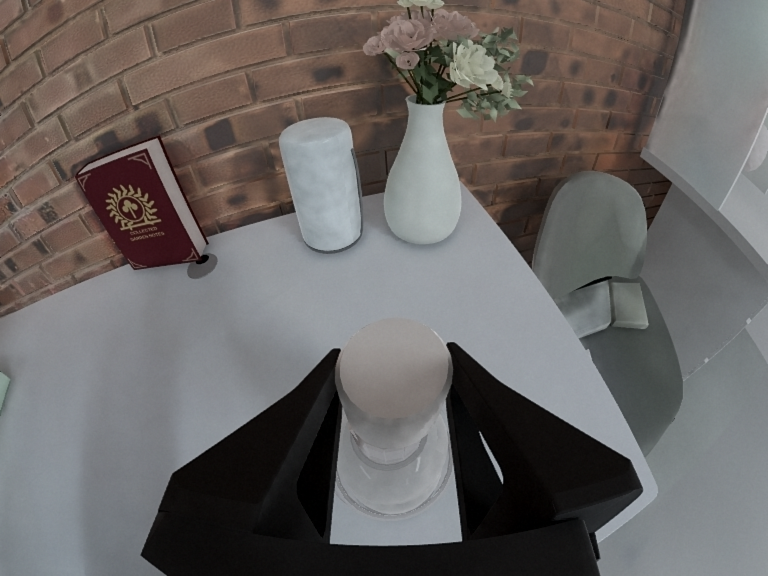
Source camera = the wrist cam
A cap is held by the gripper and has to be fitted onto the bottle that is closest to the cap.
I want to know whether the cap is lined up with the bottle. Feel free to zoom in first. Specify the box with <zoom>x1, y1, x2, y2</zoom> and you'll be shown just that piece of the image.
<zoom>300, 330, 480, 510</zoom>
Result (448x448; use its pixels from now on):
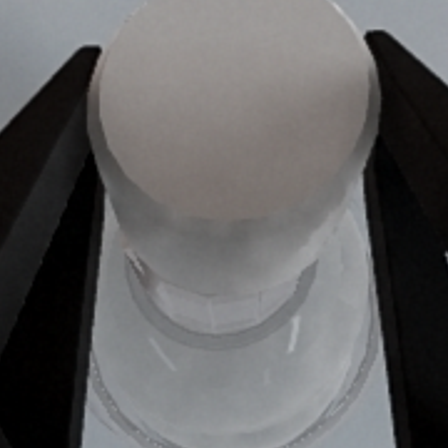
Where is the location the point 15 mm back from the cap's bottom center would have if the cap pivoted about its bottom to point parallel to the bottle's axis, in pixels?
(230, 135)
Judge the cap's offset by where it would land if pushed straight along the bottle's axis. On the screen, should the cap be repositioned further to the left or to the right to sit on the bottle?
It should be repositioned further to the left.
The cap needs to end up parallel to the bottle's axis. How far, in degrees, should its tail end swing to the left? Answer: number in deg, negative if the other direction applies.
+1
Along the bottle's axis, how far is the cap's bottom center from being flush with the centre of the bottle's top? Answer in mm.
12 mm
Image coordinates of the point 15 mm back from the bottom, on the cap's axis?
(233, 135)
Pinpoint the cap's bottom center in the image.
(232, 173)
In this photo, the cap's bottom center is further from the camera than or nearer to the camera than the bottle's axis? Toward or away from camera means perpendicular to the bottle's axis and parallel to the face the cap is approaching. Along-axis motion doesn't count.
Further
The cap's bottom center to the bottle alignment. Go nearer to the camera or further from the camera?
Nearer
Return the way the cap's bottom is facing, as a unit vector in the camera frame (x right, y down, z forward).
[0.02, 0.64, 0.77]
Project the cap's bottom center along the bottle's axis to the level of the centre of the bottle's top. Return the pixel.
(233, 198)
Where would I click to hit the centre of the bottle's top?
(216, 209)
